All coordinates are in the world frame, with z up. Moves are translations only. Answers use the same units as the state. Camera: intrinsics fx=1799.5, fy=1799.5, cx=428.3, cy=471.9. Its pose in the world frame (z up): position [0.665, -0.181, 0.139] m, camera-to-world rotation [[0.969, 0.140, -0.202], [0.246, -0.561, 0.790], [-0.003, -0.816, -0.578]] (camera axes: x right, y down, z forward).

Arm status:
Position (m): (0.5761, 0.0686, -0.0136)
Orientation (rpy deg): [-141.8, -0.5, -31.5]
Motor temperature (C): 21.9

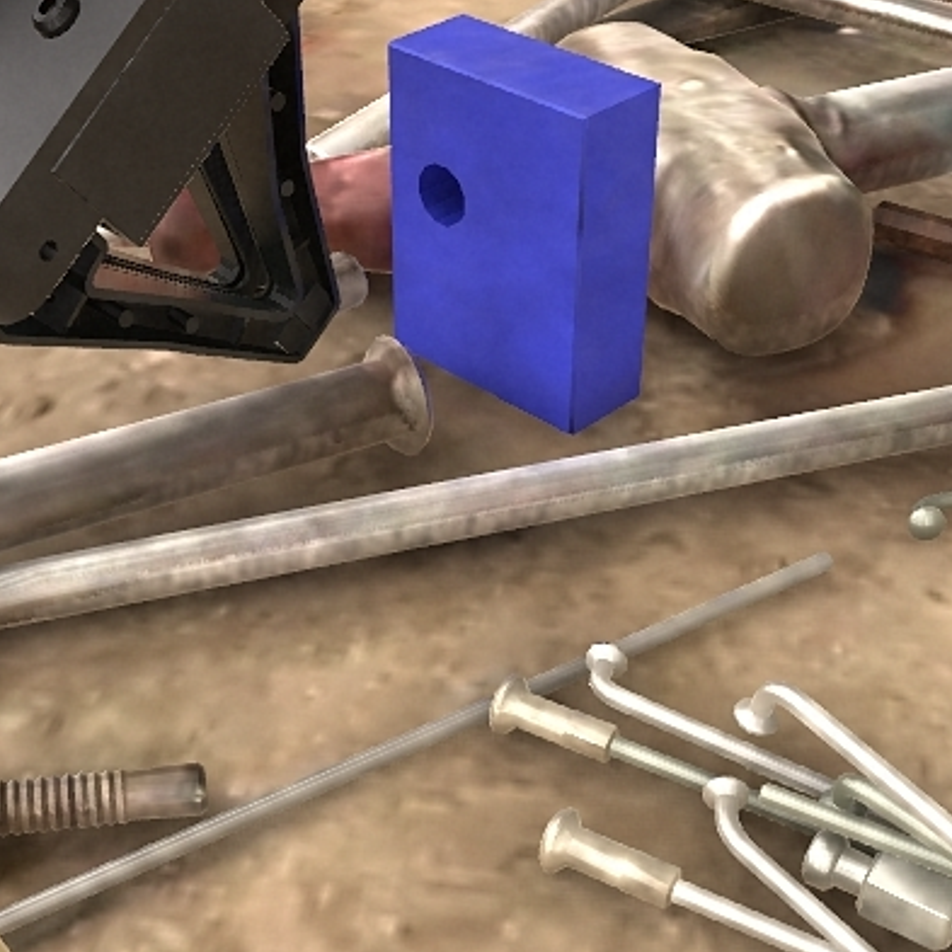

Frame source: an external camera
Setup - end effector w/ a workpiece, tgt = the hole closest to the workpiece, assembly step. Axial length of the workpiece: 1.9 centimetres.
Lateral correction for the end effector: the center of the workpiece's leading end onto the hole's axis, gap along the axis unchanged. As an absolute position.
(0.5743, 0.0697, -0.0073)
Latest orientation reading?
[-141.8, -0.5, -31.5]
